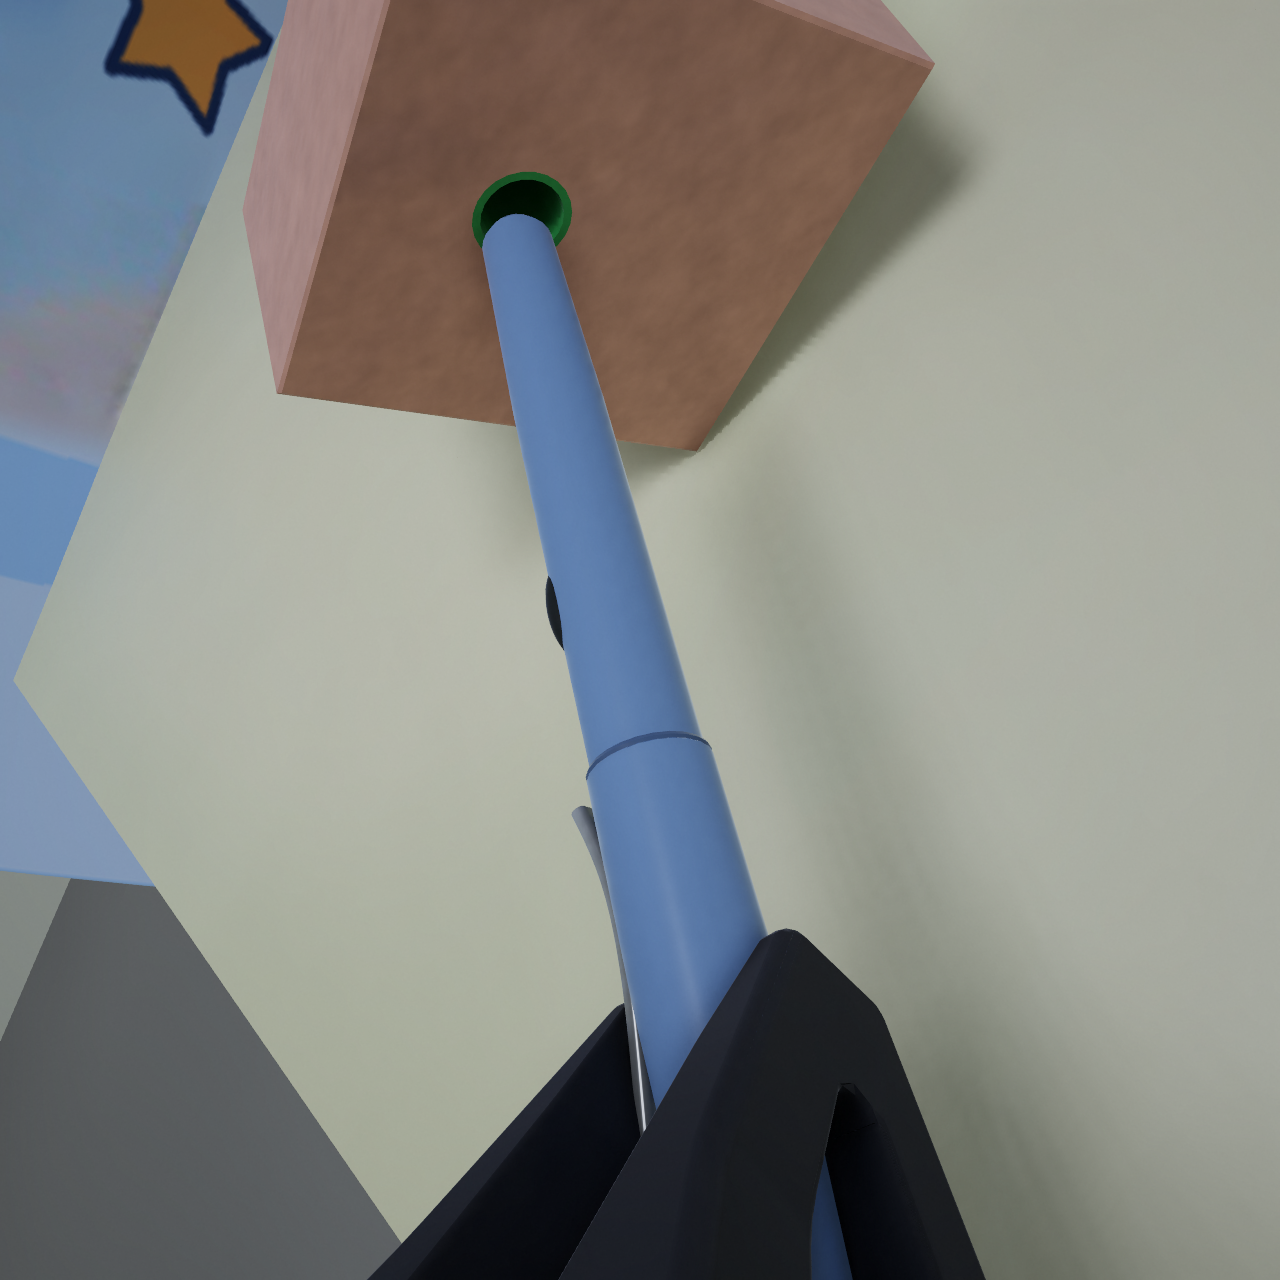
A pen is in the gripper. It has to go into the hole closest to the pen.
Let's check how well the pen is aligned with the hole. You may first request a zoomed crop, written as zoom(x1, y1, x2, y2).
zoom(240, 0, 780, 540)
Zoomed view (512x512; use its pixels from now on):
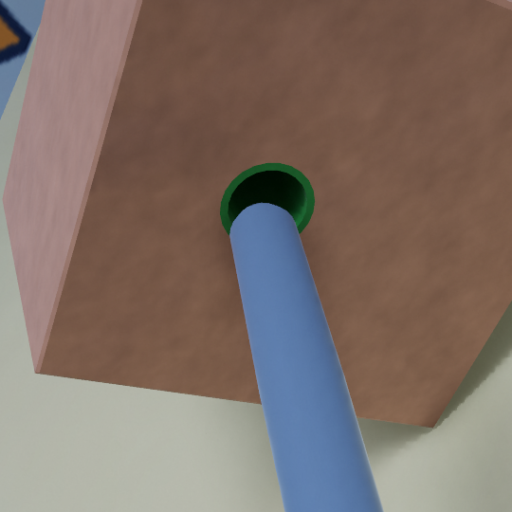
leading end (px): [261, 224]
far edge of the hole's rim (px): [280, 239]
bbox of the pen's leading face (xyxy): [229, 197, 292, 250]
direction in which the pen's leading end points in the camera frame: [-0.22, -0.82, 0.52]
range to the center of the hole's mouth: 19.2 cm
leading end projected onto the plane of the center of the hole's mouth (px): [236, 164]
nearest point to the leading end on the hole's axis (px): [292, 267]
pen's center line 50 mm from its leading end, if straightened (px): [356, 462]
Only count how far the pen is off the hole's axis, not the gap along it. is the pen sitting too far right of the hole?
no
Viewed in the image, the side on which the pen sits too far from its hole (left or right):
Left
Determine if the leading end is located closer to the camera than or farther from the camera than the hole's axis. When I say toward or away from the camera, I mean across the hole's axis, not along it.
closer
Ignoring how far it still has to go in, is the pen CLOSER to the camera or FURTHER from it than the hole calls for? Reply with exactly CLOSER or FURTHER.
CLOSER
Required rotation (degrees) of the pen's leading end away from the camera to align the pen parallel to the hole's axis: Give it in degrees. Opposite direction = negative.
+1
